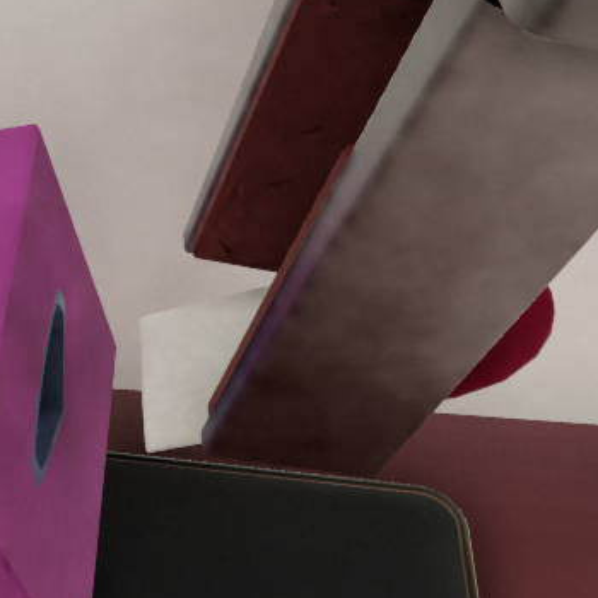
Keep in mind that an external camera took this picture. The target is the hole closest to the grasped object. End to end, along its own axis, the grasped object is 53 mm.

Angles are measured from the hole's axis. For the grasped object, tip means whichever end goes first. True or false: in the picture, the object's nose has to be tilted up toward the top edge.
True
